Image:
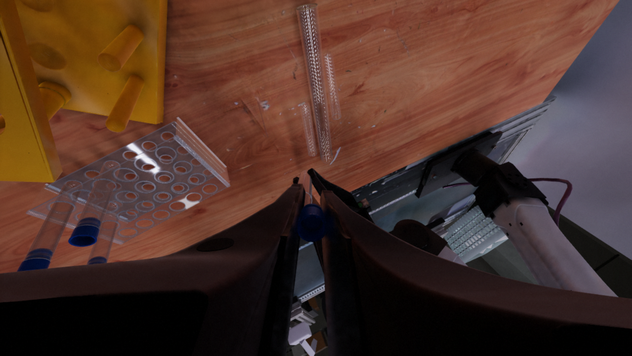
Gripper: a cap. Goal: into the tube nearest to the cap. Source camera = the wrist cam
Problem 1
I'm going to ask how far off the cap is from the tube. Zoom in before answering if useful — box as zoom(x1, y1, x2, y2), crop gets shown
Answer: zoom(240, 160, 340, 260)
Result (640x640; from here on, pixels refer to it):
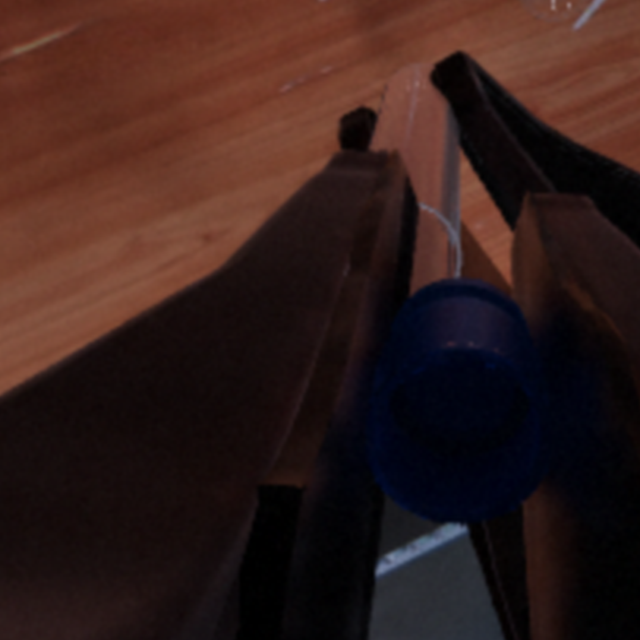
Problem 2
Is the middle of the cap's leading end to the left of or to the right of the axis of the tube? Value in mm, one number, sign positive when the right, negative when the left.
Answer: 5.7
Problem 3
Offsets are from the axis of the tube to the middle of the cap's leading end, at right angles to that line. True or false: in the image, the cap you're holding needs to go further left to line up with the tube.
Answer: True
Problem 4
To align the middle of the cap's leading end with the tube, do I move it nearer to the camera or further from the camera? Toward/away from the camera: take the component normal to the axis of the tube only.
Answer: further
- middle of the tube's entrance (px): [399, 258]
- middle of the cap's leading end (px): [460, 336]
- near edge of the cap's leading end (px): [465, 270]
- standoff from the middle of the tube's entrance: 25.4 mm
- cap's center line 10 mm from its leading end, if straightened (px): [460, 391]
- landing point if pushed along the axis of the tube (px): [460, 233]
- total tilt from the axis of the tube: 1°
